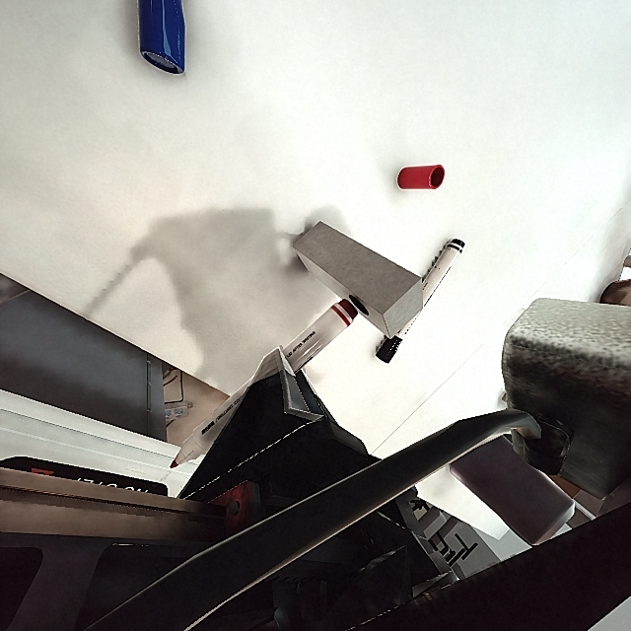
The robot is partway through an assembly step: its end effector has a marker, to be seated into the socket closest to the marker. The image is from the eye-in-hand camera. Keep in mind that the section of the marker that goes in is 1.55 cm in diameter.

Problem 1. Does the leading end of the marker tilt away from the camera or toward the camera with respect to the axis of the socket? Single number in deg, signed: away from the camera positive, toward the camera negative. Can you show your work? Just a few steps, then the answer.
If it were straight, the marker would be seen about 79° from end-on
It's seen about 80° from end-on
Its tail end leans 80 - 79 = 1° away from the camera, so its leading end points toward the camera
Answer: -1
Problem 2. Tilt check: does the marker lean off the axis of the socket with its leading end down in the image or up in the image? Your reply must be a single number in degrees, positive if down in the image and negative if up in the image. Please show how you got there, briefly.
Leading end at [351, 306]
50 mm back along its center line: [286, 364]
If it were straight, that would be at [287, 365]
The difference has a component of 1.8 px up in the image
At about 1.76 px/mm, that's 1.8 / 1.76 = 1.0 mm
Its tail end leans asin(1.0 / 50) = 1° that way, so its leading end points down in the image
Answer: +1
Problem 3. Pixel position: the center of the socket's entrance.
[358, 305]
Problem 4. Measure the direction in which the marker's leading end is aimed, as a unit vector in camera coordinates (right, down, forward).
[0.75, -0.66, 0.04]
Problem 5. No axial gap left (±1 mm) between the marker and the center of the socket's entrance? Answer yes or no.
No
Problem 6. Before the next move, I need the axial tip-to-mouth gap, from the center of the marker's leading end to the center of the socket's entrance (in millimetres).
2.8 mm
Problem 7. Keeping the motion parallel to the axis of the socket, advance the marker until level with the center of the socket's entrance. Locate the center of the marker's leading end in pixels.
[355, 302]
